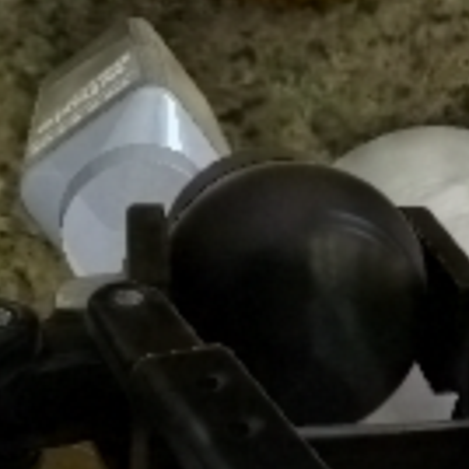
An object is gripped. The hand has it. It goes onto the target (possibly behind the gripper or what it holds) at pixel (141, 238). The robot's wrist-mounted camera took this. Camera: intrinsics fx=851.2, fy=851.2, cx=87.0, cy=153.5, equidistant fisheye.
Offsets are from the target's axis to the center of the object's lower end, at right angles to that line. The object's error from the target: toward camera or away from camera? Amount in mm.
Toward camera, 5.3 mm.
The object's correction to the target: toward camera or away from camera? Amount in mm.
Away from camera, 5.3 mm.
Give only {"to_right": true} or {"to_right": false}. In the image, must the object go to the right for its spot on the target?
{"to_right": false}
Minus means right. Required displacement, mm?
27.3 mm
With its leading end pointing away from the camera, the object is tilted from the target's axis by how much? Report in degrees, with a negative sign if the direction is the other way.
+6
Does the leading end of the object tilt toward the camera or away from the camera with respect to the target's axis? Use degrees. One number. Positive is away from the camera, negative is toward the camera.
+6
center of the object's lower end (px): x=266, y=253
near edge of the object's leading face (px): x=240, y=149
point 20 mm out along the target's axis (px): x=146, y=273
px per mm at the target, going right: 3.9
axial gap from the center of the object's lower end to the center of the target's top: 36.9 mm
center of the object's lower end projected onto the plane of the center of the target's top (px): x=239, y=191
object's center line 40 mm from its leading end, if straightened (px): x=309, y=353
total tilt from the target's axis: 6°
